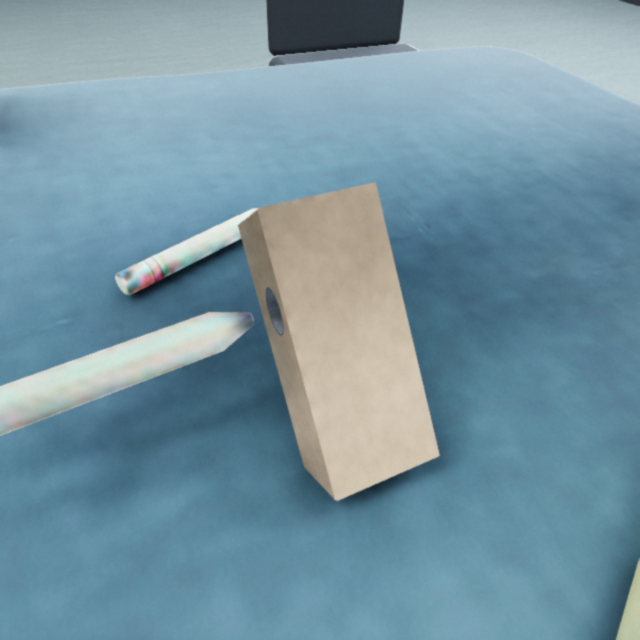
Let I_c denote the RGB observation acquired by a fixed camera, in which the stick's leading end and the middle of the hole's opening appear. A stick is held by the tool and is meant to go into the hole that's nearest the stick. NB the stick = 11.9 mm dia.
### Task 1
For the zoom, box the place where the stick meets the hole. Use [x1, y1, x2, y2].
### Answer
[100, 190, 320, 410]
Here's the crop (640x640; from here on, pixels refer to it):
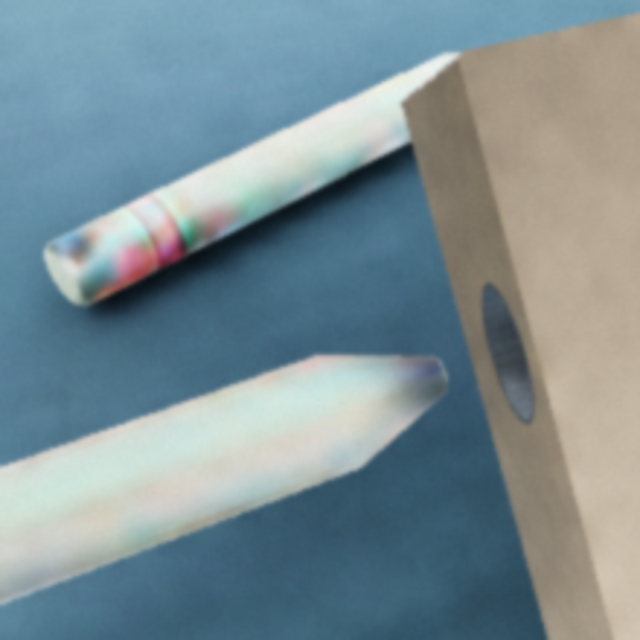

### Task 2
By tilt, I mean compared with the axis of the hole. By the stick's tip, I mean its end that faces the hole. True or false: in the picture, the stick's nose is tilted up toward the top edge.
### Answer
True

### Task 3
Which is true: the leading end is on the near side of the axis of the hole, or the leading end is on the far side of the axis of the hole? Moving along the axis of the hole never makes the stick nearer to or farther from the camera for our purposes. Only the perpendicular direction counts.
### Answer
Far side

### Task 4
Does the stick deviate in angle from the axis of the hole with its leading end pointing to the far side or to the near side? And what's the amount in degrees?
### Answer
2° to the near side
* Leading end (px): x=443, y=373
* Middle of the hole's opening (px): x=507, y=354
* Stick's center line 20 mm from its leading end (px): x=253, y=443
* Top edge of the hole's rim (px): x=488, y=289
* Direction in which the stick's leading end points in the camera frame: [0.90, -0.35, 0.27]
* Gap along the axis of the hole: 6.4 mm
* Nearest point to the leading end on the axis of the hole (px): x=448, y=371
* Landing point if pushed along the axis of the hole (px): x=502, y=356
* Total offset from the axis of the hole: 2.5 mm
